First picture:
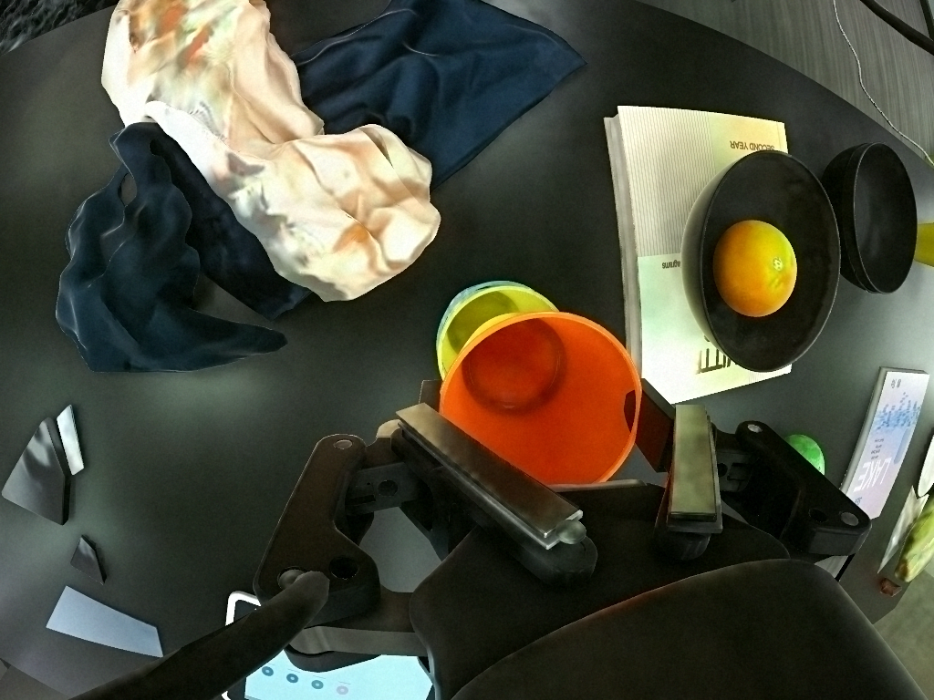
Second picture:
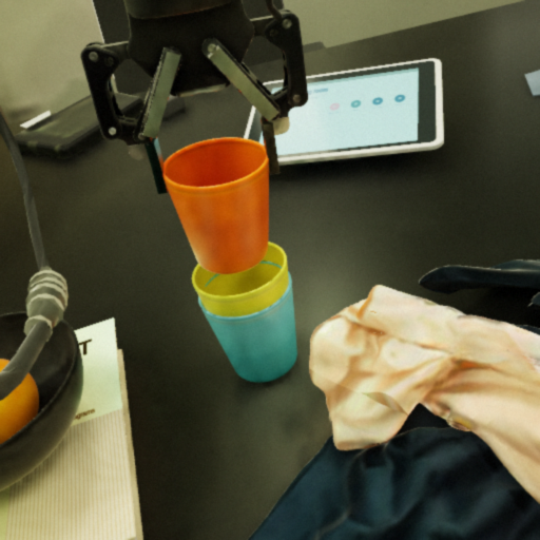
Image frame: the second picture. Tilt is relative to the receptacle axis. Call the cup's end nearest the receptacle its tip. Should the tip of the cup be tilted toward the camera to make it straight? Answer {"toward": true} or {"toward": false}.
{"toward": true}
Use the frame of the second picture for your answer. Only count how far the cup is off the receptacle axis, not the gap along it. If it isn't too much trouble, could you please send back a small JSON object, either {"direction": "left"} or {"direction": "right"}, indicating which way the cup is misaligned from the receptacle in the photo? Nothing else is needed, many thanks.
{"direction": "left"}
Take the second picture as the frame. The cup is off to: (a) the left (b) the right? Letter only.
a
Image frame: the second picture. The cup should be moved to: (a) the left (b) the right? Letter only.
b
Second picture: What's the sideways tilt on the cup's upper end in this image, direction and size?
Right, 5°
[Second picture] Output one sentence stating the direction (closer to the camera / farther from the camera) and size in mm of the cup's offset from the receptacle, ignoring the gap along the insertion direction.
The cup is 3.0 mm farther from the camera.
